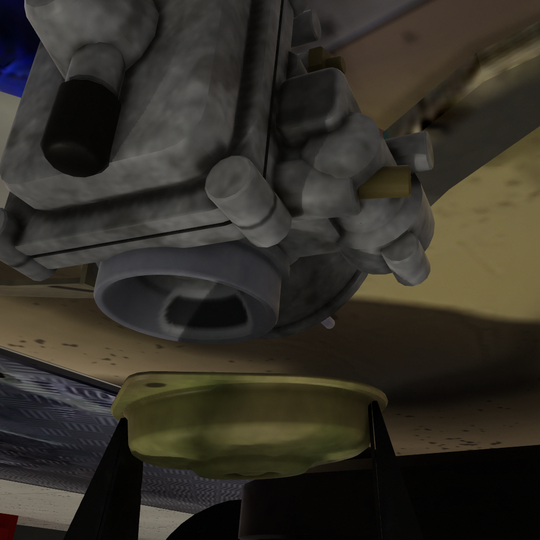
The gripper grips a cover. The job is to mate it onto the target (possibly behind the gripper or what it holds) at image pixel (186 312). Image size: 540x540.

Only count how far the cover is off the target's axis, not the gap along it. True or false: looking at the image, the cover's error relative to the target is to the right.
True
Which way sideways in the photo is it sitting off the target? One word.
right
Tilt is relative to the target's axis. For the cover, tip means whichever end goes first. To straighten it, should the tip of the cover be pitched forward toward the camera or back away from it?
The tip should be pitched back away from the camera.
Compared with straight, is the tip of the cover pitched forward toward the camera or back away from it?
The tip is pitched forward toward the camera.
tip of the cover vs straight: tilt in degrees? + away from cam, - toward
-2°
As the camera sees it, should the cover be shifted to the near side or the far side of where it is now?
the near side
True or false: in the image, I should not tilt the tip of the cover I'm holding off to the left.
True
